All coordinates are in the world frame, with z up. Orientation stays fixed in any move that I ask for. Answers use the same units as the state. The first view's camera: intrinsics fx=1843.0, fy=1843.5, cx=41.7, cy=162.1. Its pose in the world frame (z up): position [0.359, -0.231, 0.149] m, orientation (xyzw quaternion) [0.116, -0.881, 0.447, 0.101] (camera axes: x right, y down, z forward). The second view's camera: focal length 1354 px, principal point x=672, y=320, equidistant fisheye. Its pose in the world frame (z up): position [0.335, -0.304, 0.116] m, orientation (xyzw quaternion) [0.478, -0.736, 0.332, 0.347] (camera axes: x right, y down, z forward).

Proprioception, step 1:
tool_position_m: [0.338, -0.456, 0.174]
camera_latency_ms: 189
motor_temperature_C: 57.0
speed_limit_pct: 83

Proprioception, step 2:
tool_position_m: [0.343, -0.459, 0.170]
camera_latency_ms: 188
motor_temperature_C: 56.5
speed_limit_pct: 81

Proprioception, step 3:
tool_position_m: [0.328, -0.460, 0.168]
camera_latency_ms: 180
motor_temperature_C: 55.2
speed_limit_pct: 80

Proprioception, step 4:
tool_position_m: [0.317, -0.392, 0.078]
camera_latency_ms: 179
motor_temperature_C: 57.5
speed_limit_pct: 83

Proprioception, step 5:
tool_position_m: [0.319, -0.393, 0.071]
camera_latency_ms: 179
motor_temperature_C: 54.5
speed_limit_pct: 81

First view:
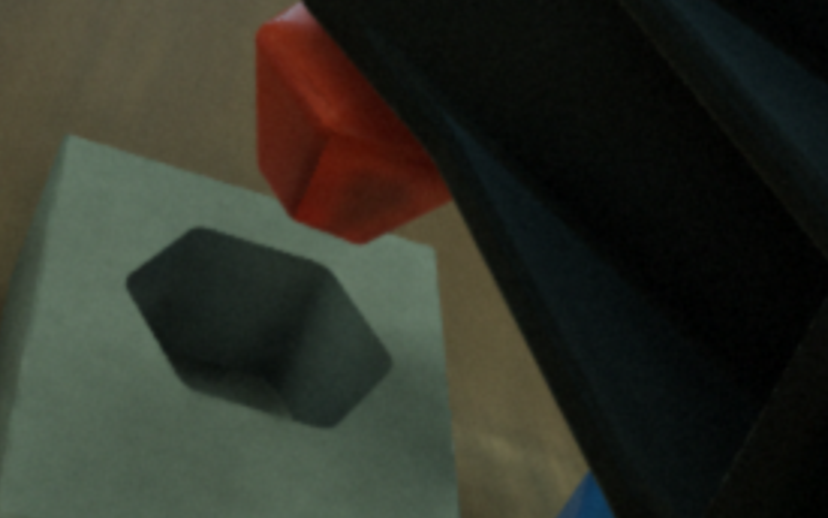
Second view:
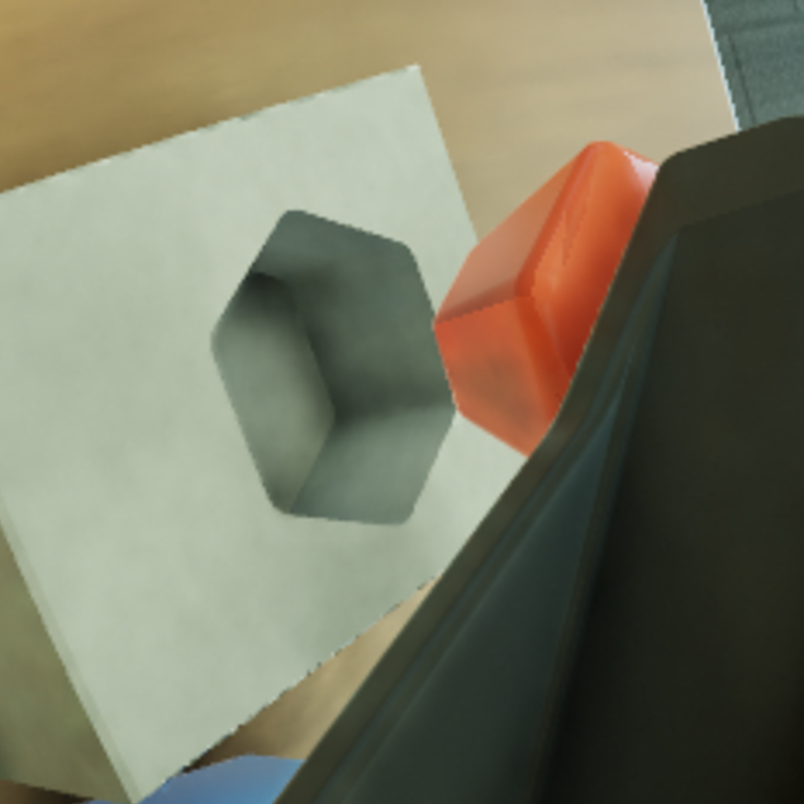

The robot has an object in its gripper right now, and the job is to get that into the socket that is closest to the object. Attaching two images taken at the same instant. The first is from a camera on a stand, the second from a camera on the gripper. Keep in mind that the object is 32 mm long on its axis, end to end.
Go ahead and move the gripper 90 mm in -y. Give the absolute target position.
[0.319, -0.483, 0.071]
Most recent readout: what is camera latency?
179 ms
